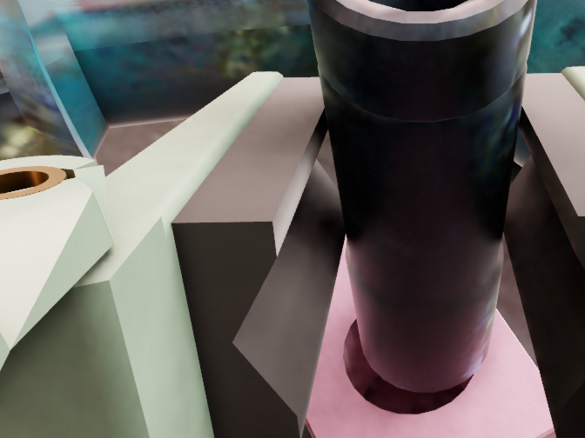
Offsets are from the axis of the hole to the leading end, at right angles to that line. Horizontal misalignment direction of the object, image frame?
right

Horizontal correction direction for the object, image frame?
left

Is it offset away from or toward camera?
Away
